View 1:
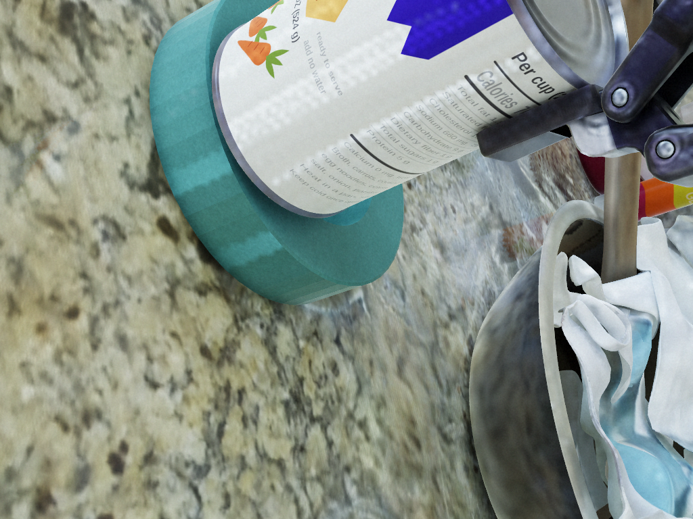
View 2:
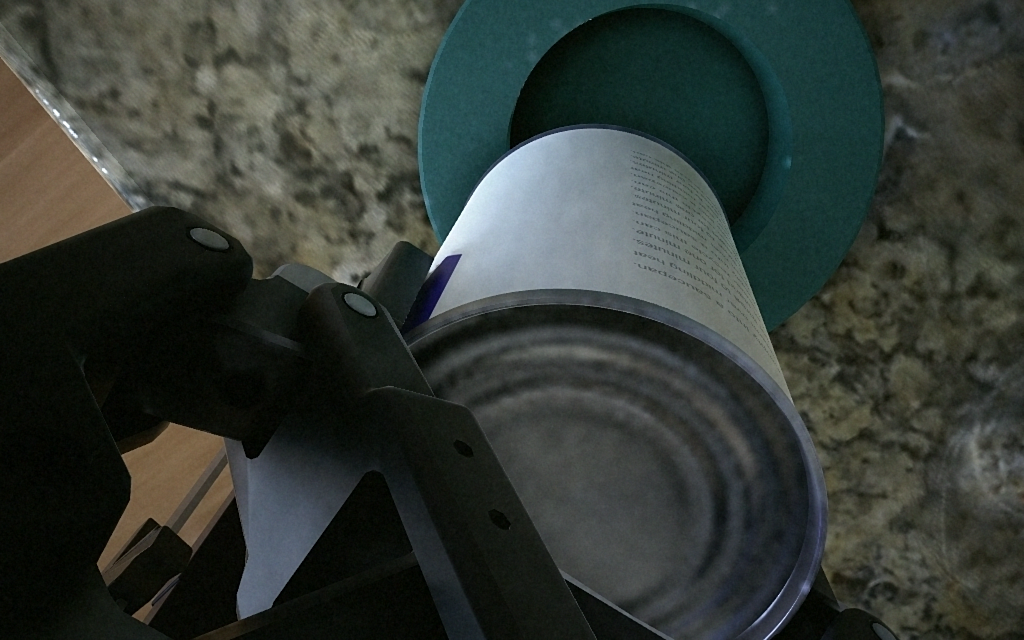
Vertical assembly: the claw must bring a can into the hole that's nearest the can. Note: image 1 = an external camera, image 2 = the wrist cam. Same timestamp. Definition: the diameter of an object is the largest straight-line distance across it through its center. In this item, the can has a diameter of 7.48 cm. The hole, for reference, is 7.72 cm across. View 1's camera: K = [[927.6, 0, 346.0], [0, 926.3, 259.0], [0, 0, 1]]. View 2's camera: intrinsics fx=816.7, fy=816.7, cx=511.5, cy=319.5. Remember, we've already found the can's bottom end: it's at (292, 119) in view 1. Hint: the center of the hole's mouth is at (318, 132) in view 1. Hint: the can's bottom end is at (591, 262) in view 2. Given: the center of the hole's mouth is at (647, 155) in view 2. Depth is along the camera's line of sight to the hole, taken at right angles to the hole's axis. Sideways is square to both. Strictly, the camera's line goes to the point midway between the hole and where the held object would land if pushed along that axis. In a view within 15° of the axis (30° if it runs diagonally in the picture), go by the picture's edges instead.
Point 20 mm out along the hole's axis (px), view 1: (359, 113)
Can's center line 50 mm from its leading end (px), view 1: (398, 60)
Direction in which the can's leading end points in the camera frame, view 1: [-0.73, 0.29, 0.62]
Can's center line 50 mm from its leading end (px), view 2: (582, 344)
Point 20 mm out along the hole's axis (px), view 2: (656, 165)
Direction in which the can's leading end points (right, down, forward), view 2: [0.12, -0.42, 0.90]
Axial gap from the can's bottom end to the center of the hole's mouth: 9.8 mm
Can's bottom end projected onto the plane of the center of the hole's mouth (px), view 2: (589, 253)
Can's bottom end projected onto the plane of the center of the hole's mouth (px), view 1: (271, 129)

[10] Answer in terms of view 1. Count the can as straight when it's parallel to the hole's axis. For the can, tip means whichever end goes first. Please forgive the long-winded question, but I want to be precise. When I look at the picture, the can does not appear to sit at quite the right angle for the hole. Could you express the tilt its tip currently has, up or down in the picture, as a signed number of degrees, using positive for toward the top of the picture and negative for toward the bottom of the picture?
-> -3°

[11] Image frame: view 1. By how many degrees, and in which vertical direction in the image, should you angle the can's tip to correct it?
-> 3° up

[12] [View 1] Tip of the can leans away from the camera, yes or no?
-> Yes

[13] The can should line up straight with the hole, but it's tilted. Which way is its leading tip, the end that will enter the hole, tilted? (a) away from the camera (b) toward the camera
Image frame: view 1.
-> a

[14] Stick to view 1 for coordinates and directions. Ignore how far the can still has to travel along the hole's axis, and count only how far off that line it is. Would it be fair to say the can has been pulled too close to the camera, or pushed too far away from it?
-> pulled
